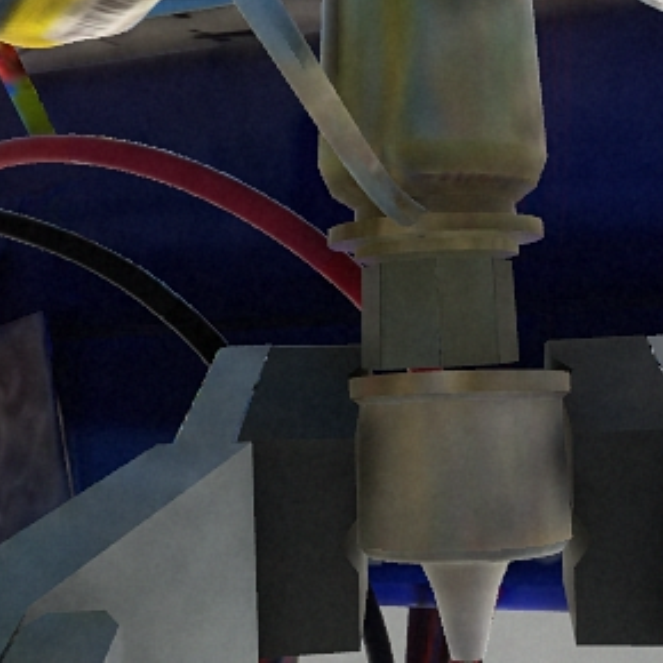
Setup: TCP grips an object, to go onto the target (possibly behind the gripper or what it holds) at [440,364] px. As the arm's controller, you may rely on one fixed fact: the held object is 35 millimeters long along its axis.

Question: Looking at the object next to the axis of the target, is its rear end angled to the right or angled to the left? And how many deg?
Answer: 1.0 degrees left
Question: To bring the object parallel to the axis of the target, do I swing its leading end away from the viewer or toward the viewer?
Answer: toward
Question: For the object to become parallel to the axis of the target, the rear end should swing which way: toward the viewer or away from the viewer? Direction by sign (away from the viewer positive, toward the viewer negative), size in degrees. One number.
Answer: 5.1
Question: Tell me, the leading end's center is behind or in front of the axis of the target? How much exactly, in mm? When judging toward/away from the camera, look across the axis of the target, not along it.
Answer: Unclear from this view: probably between 3 mm in front and 23 mm behind. I'd look again from closer, or from another side.
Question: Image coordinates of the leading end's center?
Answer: (459, 377)
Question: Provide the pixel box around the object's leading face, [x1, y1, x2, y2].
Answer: [349, 369, 569, 383]
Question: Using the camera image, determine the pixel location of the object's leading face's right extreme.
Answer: (568, 373)
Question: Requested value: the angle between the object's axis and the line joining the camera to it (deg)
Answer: 87.2
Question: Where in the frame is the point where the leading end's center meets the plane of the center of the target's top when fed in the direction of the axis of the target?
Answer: (458, 363)
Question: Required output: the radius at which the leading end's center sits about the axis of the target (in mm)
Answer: 2
